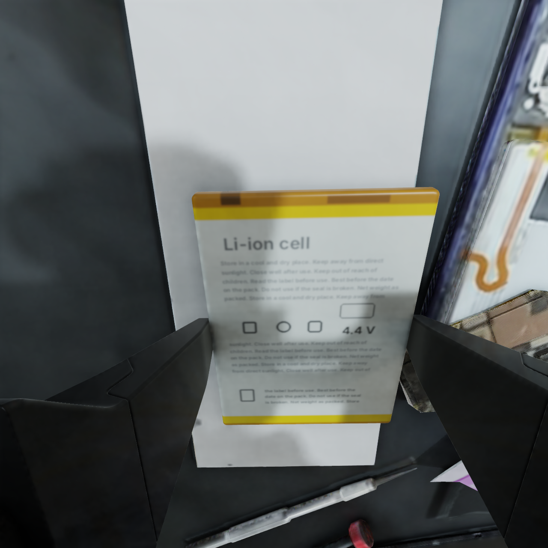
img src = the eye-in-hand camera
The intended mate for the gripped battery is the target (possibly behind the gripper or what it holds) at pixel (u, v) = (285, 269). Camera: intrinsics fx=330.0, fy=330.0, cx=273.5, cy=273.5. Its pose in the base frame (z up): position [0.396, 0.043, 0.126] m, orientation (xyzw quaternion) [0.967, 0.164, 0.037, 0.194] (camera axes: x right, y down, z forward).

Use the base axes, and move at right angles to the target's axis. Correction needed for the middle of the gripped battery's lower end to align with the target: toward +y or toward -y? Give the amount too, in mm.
5.9 mm +y
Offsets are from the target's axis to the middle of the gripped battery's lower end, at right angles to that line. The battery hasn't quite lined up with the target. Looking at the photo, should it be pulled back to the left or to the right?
It should be pulled back to the left.
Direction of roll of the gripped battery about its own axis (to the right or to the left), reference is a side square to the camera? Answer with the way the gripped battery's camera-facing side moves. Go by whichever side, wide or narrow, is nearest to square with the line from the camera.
Right
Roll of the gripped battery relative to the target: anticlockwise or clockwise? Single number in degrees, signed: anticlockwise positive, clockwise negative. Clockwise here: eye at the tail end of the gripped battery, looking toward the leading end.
0
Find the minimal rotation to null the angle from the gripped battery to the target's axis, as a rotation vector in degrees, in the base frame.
[-5, -1, 0]
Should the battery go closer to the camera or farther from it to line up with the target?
Closer
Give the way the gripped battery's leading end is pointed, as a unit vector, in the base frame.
[-0.02, 0.09, -1.00]
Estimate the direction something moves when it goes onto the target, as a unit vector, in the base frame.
[0.00, 0.00, -1.00]
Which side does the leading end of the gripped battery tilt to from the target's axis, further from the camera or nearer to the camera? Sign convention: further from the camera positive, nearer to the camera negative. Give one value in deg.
-5
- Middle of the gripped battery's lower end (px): [308, 324]
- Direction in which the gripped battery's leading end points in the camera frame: [0.00, -0.47, 0.88]
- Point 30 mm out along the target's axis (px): [289, 306]
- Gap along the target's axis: 26.6 mm
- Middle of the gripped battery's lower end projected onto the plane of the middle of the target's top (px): [302, 289]
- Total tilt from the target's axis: 5°
